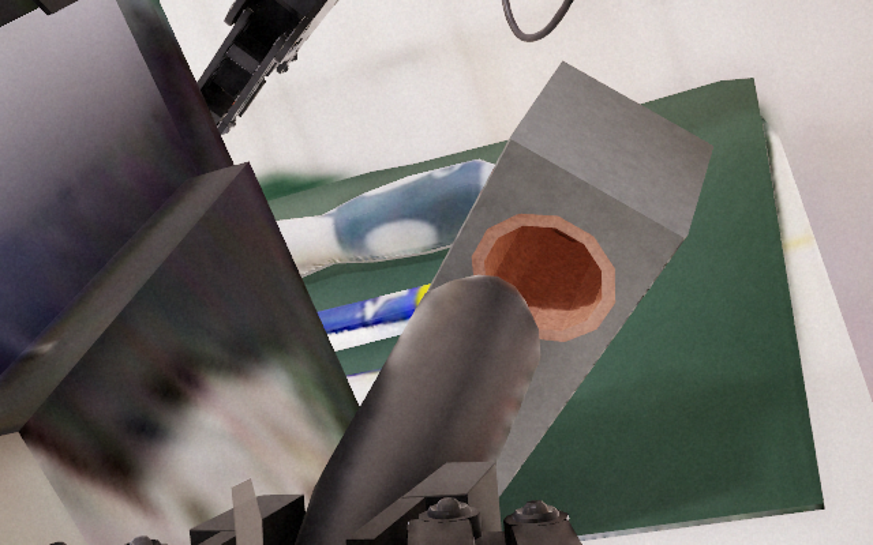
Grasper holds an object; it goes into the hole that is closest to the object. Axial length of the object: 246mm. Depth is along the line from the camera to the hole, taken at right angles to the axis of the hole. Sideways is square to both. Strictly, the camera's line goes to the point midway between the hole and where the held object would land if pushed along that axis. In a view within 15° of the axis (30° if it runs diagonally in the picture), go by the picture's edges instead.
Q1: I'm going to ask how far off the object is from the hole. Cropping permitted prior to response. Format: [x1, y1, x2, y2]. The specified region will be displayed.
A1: [310, 80, 710, 480]
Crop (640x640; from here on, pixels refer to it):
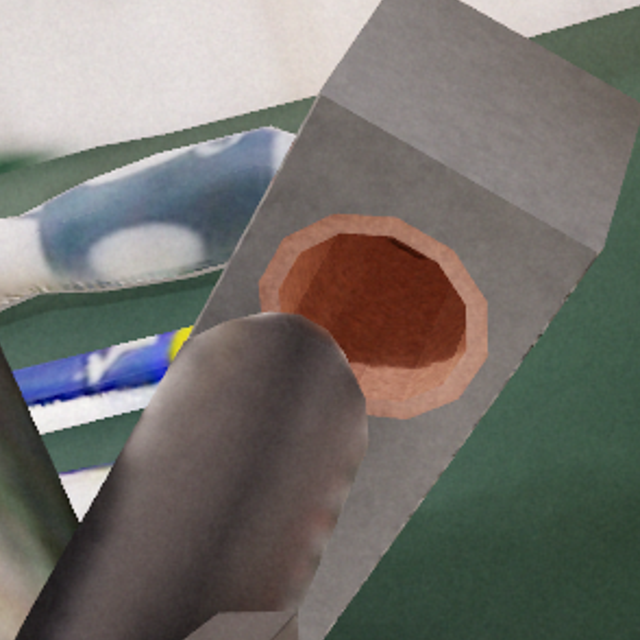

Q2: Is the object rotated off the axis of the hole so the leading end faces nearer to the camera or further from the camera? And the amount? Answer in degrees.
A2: 1° nearer

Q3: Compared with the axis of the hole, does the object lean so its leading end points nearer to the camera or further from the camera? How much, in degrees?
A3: 1° nearer

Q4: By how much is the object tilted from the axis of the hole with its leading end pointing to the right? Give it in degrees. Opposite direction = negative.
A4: -2

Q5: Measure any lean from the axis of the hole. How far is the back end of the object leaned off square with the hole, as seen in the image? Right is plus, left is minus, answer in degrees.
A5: 2°

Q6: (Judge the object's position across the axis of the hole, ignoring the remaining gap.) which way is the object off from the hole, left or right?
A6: left

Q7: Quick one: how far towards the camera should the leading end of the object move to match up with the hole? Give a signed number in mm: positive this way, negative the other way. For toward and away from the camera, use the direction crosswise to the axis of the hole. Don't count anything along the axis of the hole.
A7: -3.0

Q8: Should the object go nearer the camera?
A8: No

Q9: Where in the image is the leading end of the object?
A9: (289, 362)

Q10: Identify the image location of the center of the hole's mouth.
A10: (371, 319)

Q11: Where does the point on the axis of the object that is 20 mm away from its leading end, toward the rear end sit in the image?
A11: (238, 467)

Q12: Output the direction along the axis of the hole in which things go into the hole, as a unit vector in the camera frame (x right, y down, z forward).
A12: [0.33, -0.50, 0.80]

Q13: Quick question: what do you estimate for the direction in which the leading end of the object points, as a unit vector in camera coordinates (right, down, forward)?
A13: [0.31, -0.53, 0.79]

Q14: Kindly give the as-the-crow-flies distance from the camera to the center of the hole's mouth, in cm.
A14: 21.2 cm

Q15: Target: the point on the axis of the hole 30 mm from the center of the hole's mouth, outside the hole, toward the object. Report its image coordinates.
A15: (304, 456)

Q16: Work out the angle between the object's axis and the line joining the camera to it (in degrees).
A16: 38

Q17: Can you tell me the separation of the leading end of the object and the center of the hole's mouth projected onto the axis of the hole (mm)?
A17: 19.9

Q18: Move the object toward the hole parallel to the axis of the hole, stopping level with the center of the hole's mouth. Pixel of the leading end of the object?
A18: (335, 278)

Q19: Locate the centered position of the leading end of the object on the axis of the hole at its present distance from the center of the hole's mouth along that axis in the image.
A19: (328, 406)

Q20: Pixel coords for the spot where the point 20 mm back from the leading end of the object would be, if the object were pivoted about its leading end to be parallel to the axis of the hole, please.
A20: (234, 462)
